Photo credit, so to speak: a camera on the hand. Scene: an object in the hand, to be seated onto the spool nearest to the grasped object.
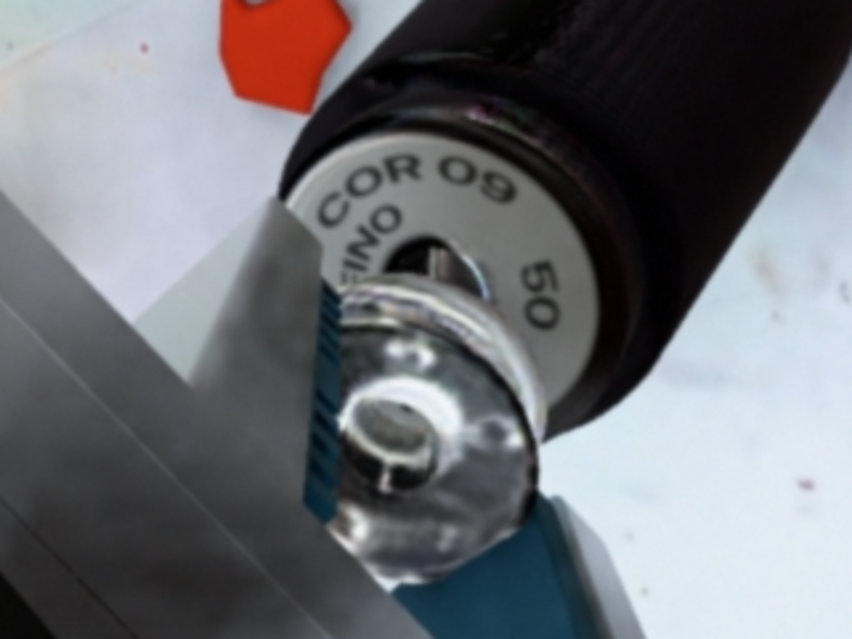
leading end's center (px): [412, 391]
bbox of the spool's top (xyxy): [266, 111, 626, 460]
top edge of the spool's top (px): [446, 112]
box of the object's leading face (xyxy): [283, 270, 546, 506]
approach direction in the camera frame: [0.41, -0.32, 0.85]
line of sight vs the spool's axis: 30 deg
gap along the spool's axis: 11.5 mm
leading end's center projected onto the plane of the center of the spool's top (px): [456, 332]
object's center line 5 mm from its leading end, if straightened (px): [391, 420]
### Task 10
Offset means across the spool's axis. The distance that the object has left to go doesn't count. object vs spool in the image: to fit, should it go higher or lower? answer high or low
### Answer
high
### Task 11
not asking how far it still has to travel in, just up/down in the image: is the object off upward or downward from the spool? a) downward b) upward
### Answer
a
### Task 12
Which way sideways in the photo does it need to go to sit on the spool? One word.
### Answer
left
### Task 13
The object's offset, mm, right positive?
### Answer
1.8 mm
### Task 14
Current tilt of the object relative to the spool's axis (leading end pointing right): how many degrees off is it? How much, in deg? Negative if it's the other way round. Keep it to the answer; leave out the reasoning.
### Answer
-8
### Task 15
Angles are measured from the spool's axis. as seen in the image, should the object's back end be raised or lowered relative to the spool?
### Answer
it should be raised.
